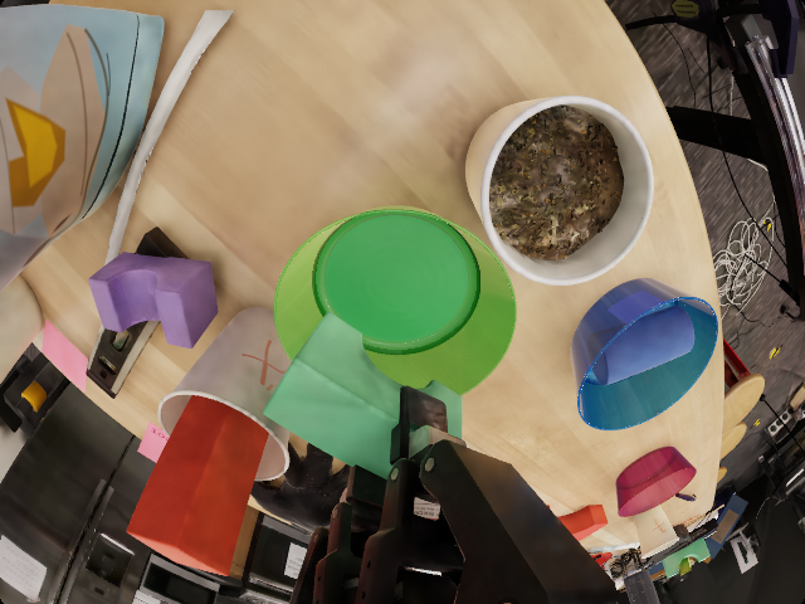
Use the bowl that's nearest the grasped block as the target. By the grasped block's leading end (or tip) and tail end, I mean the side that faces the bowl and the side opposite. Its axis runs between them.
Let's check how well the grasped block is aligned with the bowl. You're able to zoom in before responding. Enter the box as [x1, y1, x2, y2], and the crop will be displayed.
[110, 80, 590, 560]
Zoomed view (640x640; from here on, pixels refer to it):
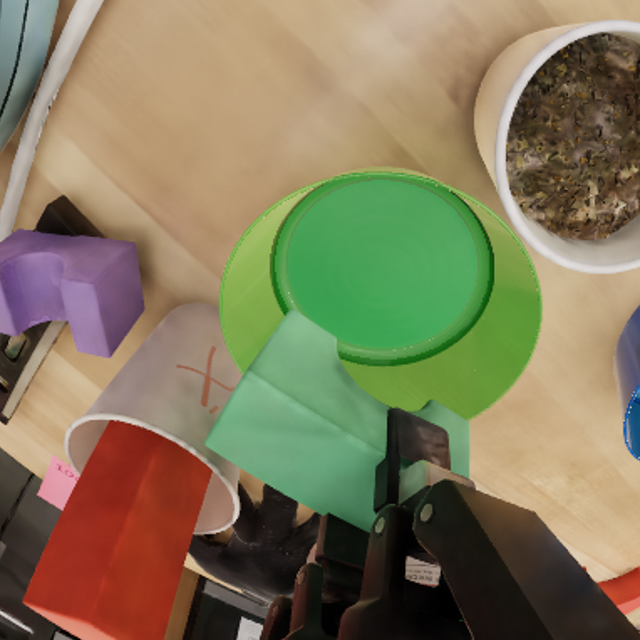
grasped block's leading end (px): [357, 400]
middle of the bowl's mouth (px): [379, 334]
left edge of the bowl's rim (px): [222, 322]
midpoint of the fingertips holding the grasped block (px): [387, 450]
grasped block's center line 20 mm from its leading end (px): [345, 438]
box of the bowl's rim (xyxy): [223, 176, 539, 439]
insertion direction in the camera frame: [0.01, -0.53, 0.85]
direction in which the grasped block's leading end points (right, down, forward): [0.13, -0.42, 0.90]
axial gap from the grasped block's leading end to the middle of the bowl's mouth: 16.0 mm
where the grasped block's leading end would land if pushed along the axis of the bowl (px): [359, 371]

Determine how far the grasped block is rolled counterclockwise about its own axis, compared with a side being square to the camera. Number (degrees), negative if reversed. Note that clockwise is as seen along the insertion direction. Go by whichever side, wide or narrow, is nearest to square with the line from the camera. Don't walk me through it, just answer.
-18.7

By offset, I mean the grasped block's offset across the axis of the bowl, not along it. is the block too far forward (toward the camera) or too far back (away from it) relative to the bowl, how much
too far back, 18.0 mm

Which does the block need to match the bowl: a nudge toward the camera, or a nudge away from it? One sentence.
It needs a nudge toward the camera.

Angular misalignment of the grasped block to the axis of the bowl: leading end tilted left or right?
right

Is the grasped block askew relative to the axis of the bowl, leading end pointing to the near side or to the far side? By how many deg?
6.4° to the far side

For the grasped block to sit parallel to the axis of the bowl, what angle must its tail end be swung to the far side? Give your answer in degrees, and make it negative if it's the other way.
+6.4
